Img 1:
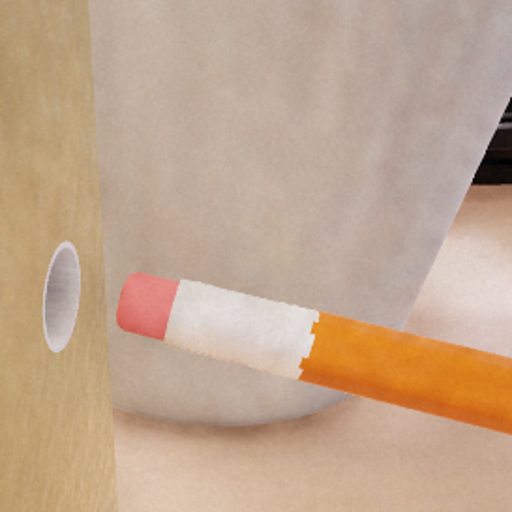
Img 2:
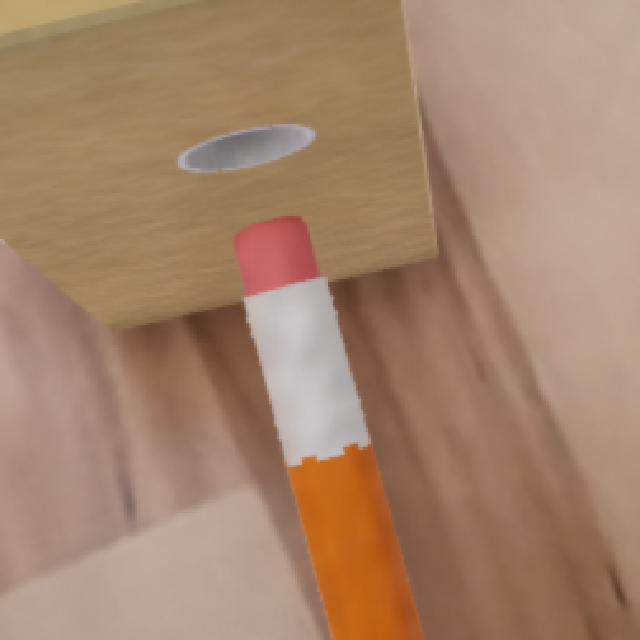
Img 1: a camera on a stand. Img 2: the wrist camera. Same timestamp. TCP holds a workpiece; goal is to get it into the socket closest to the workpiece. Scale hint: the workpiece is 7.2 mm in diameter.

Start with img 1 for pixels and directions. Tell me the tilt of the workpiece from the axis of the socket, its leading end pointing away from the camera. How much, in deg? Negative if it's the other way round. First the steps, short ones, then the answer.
If it were straight, the workpiece would be seen about 75° from end-on
It's seen about 83° from end-on
Its back end leans 83 - 75 = 8° away from the camera, so its leading end points towards the camera
Answer: -8
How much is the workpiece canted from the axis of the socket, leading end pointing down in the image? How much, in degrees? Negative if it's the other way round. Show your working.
Leading end at (121, 299)
30 mm back along its center line: (412, 372)
If it were straight, that would be at (432, 333)
The difference has a component of 41.9 px down in the image
At about 10.68 px/mm, that's 41.9 / 10.68 = 3.9 mm
Its back end leans asin(3.9 / 30) = 7° that way, so its leading end points up in the image
Answer: -7
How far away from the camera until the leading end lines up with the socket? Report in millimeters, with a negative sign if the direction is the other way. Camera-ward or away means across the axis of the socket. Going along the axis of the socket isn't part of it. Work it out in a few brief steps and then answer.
Img 1: leading end at (121, 299), socket at (62, 297)
Img 2: leading end at (266, 222), socket at (246, 149)
Let g be the gap along the axis, d the offset away from img 1's camera, and s the offset downward in img 1
s ≈ -0.5 mm
In img 1 it looks 6.2 mm out along the axis: 0.94 g + 0.33 d = 6.2
In img 2 it looks 0.4 mm across the axis (right is positive): 0.87 d - 0.5 s = 0.4
Solving: g = 6.5 mm, d = 0.2 mm
Answer: -0.2
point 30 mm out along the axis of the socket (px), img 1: (357, 330)
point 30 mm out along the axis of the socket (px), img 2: (323, 507)
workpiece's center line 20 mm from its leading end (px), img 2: (330, 460)
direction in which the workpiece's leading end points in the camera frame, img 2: [-0.26, -0.96, 0.07]
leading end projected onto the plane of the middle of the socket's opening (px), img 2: (250, 146)
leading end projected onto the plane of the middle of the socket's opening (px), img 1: (63, 292)
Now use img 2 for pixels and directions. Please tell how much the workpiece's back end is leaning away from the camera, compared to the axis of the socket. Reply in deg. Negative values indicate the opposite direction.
+10
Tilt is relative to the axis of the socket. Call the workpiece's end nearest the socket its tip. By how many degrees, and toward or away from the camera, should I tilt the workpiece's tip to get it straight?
10 degrees, away from the camera.
